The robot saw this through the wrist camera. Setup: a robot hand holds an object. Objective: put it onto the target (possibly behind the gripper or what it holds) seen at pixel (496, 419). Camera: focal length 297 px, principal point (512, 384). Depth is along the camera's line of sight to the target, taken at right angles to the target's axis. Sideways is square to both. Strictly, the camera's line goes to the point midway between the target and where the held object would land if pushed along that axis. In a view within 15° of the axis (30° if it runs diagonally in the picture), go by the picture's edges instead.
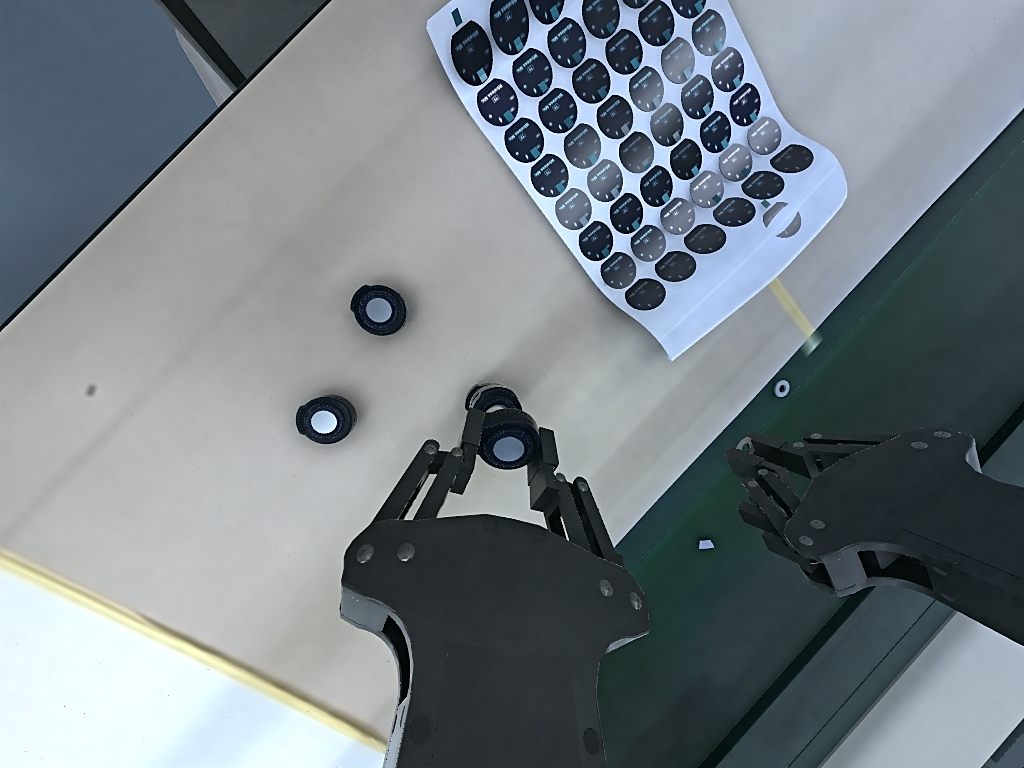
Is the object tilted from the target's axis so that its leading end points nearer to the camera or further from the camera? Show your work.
Leading end at (506, 432)
10 mm back along its center line: (506, 446)
If it were straight, that would be at (510, 439)
The difference has a component of 4.9 px further from the camera
At about 2.08 px/mm, that's 4.9 / 2.08 = 2.4 mm
Its rear end leans asin(2.4 / 10) = 14° that way, so its leading end points nearer to the camera
Answer: Nearer

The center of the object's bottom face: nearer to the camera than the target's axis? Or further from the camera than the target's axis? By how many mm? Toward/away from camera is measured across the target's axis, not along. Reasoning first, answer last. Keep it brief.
Leading end at (506, 432), target at (496, 419)
Gap along the axis ≈ 20.4 mm
Pushed straight on, it lands at (500, 421)
Its miss has a component of 3.6 px further from the camera
Scale that way ≈ 1.75 px/mm
Offset = 3.6 / 1.75 = 2.1 mm
Answer: 2.1 mm further

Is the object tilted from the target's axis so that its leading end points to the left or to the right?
Right

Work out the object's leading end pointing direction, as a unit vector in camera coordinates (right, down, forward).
[-0.03, -0.47, 0.88]

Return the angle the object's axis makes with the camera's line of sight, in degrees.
37
